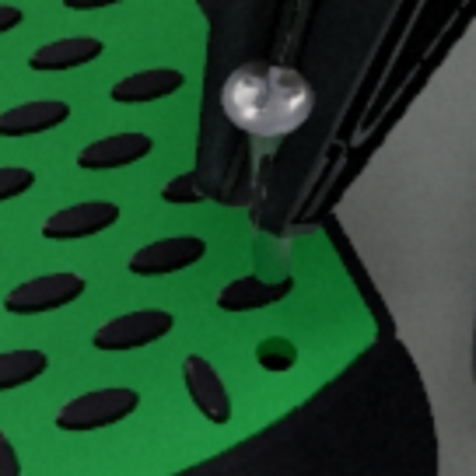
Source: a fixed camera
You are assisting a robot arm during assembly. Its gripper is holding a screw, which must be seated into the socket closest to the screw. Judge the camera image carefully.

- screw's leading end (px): (272, 268)
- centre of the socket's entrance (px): (276, 353)
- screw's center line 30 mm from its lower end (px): (268, 93)
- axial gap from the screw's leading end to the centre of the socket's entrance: 5 mm
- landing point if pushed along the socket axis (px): (269, 294)

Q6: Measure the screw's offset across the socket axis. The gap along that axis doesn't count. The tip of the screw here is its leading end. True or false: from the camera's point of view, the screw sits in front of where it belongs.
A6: False

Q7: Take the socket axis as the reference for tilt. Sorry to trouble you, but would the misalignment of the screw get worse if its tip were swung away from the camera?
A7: Yes

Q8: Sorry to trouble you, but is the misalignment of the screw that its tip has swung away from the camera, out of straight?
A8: Yes
